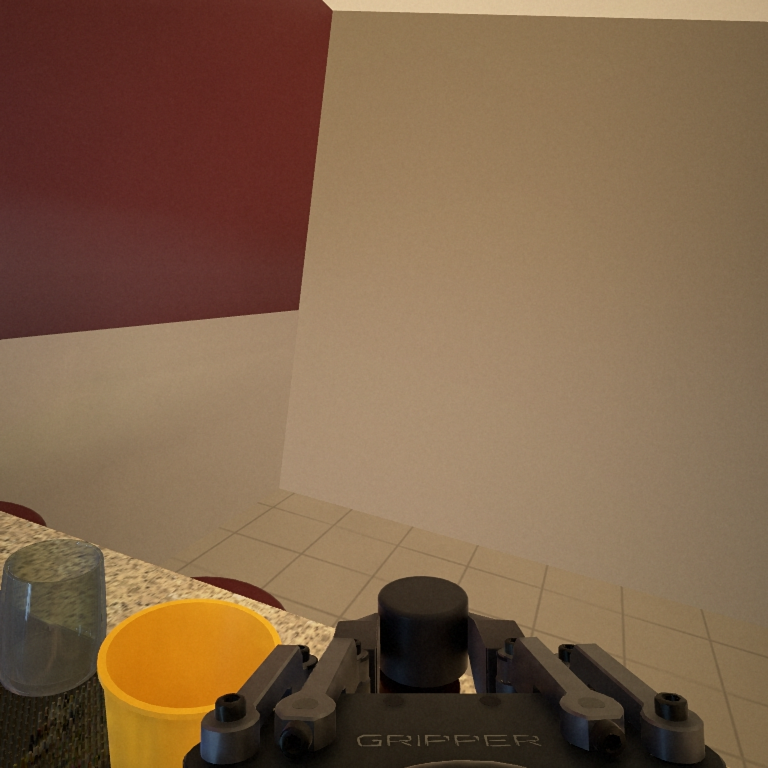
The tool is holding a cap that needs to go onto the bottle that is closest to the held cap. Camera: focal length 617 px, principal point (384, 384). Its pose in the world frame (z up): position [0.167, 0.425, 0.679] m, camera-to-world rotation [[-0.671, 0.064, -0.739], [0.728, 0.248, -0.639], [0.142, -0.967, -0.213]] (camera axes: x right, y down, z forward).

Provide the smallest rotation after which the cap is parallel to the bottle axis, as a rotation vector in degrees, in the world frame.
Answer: [-10, -2, 0]

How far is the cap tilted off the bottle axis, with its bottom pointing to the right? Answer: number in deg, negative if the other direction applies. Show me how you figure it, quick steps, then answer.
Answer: Bottom at (422, 660)
20 mm back along its center line: (422, 605)
If it were straight, that would be at (432, 608)
The difference has a component of 9.8 px to the left
At about 2.97 px/mm, that's 9.8 / 2.97 = 3.3 mm
Its top leans asin(3.3 / 20) = 9° that way, so its bottom points to the right
=> 9

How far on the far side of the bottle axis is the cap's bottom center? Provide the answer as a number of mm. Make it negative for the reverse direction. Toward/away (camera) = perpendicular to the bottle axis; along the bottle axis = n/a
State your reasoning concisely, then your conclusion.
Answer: Bottom at (422, 660), bottle at (420, 676)
Gap along the axis ≈ 3.2 mm
Pushed straight on, it lands at (421, 668)
Its miss has a component of 8.9 px further from the camera
Scale that way ≈ 1.9 px/mm
Offset = 8.9 / 1.9 = 4.7 mm
=> 4.7

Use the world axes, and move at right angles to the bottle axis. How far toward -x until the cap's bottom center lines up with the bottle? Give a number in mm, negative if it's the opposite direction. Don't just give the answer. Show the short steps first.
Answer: Move to the right ≈ 0.0 mm, along [-0.54, 0.84, 0.00]
Move further from the camera ≈ -4.7 mm, along [-0.84, -0.54, 0.00]
x: 0.0 × -0.54 + -4.7 × -0.84 = 3.9 mm
=> -3.9

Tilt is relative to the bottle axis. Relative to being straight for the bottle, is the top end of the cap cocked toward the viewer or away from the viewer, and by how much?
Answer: Away from the viewer, 4°

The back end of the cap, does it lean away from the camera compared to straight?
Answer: Yes

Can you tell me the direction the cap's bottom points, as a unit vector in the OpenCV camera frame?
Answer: [0.01, 0.99, 0.13]
